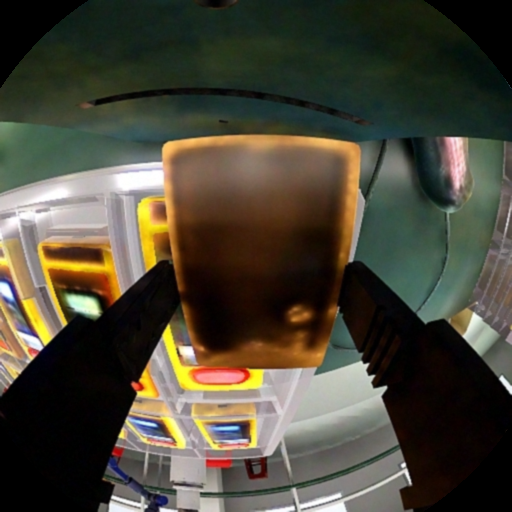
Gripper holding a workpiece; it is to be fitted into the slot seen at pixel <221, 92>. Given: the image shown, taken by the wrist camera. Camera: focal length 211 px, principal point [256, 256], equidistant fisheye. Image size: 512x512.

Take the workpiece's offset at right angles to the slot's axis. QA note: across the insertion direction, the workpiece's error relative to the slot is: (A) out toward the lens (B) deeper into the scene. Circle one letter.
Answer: B
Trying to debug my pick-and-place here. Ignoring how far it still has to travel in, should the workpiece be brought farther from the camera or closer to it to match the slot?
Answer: Closer
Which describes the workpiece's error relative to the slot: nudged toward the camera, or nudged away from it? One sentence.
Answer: It's nudged away from the camera.
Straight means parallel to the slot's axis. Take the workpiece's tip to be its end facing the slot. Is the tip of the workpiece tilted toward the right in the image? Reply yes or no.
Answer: no
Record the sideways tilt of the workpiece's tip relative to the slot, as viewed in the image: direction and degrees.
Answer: Left, 6°
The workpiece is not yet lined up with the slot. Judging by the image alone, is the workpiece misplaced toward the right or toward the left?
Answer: Toward the right
